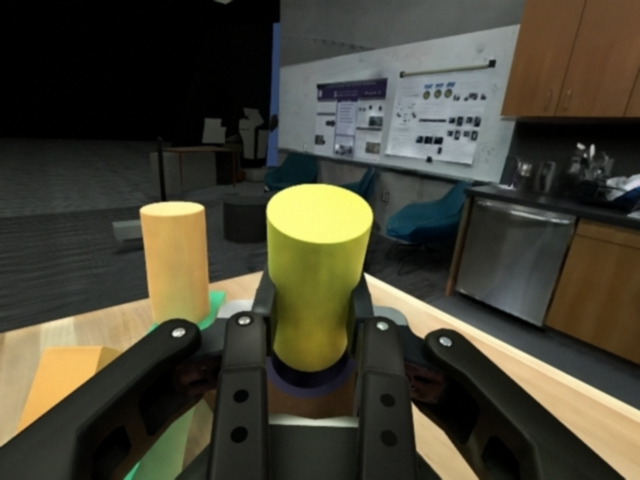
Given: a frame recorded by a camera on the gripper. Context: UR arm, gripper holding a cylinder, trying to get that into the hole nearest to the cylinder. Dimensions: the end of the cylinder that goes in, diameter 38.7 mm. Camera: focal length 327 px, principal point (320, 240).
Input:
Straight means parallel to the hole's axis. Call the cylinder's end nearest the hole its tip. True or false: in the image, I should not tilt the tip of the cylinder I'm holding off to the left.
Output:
True

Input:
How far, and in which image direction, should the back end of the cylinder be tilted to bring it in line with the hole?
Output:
8° to the left

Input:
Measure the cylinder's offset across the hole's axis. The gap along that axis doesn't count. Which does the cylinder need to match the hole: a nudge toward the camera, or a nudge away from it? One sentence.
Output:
It needs a nudge toward the camera.

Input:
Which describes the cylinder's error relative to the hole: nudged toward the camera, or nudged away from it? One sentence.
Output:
It's nudged away from the camera.

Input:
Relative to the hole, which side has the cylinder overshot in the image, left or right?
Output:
Right

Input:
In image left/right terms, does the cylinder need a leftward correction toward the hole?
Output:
Yes

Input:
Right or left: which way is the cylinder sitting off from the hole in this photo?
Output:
right
